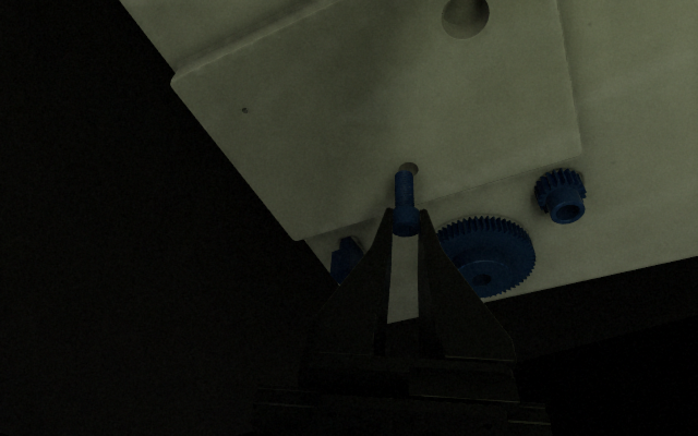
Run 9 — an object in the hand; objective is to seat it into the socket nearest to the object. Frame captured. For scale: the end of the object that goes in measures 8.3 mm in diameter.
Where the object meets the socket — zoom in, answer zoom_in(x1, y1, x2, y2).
zoom_in(330, 110, 460, 240)
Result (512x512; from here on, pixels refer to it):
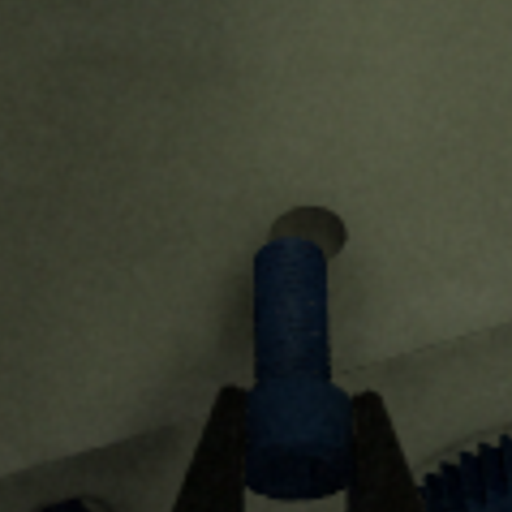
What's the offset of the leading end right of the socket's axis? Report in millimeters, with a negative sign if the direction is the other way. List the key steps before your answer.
Leading end at (290, 259), socket at (307, 237)
Gap along the axis ≈ 10.1 mm
Pushed straight in, it lands at (287, 204)
Its miss has a component of 18.5 px left
Scale that way ≈ 8.55 px/mm
Offset = 18.5 / 8.55 = 2.2 mm
So: -2.2
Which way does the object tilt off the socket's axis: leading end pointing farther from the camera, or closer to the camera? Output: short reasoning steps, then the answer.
If it were straight, the object would be seen about 39° from end-on
It's seen about 53° from end-on
Its back end leans 53 - 39 = 14° farther from the camera, so its leading end points closer to the camera
So: closer
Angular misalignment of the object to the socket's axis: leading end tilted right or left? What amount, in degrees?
1° right
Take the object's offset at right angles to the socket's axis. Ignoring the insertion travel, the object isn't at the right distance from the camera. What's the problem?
It's too close to the camera.
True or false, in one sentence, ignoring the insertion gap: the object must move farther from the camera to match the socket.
True, it must move farther from the camera.
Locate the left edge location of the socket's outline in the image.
(269, 240)
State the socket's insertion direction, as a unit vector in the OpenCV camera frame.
[0.05, -0.70, 0.71]
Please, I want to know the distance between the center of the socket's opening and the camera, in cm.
22.7 cm
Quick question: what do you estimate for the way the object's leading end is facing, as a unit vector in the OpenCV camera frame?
[0.03, -0.85, 0.53]
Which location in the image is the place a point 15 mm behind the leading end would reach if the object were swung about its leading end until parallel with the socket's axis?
(295, 348)
